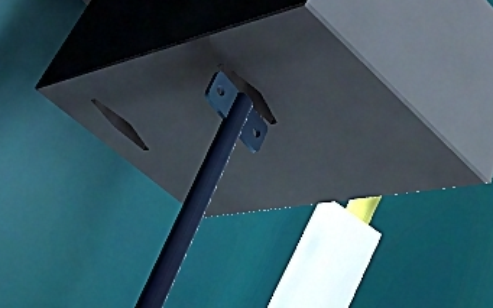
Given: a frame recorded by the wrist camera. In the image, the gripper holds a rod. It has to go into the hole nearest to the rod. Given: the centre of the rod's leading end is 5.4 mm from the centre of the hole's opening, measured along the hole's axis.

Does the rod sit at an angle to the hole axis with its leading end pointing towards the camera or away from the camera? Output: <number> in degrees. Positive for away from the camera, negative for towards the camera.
9
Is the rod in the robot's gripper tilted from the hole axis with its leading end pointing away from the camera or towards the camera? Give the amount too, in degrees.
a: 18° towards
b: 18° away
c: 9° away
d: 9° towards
c
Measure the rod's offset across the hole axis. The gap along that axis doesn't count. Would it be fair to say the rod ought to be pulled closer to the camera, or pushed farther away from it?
pushed
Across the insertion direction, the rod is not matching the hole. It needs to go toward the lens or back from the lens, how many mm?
Back from the lens, 7.2 mm.
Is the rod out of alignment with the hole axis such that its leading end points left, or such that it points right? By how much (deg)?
left, 1°
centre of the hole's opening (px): [249, 94]
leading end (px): [244, 98]
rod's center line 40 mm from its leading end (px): [168, 263]
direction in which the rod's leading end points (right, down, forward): [0.26, -0.63, 0.73]
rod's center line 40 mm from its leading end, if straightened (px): [160, 274]
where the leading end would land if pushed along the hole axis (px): [254, 78]
